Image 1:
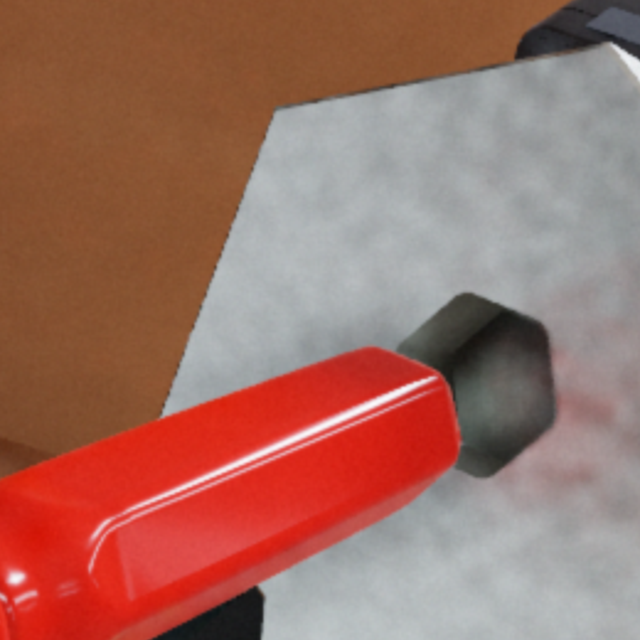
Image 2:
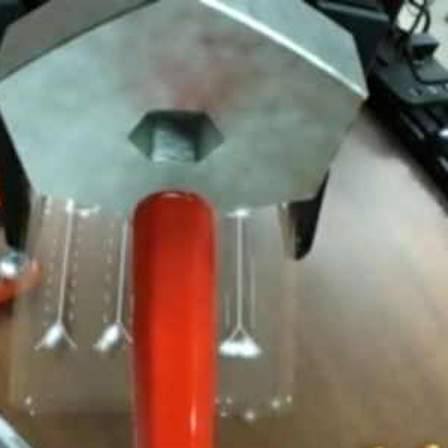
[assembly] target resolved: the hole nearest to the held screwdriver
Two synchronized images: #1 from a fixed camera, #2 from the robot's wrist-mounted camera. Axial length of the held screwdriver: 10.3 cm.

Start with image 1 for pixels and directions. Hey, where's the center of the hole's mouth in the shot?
x=474, y=385

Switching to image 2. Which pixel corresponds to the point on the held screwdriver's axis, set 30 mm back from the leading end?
x=173, y=389

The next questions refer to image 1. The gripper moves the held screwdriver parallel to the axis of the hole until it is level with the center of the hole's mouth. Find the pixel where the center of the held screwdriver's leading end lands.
x=460, y=417

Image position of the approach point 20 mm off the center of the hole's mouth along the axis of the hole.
x=357, y=380

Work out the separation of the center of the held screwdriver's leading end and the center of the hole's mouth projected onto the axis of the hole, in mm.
10.3 mm

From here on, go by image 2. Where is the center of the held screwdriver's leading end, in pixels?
x=173, y=196

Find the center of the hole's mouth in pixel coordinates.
x=176, y=137

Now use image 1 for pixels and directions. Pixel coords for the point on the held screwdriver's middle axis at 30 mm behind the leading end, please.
x=146, y=530

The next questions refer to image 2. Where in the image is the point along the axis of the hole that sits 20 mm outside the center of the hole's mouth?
x=173, y=240

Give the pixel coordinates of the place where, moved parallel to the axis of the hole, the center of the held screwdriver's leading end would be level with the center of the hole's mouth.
x=175, y=148

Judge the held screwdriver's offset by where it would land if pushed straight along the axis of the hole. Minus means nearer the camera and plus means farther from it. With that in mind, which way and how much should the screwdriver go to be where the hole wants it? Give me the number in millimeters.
-2.8 mm

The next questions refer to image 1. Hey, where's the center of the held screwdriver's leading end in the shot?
x=404, y=418

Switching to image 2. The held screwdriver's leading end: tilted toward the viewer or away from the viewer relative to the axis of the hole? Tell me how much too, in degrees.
toward, 13°

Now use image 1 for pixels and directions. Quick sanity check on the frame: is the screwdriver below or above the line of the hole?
Below

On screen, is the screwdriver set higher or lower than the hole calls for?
lower
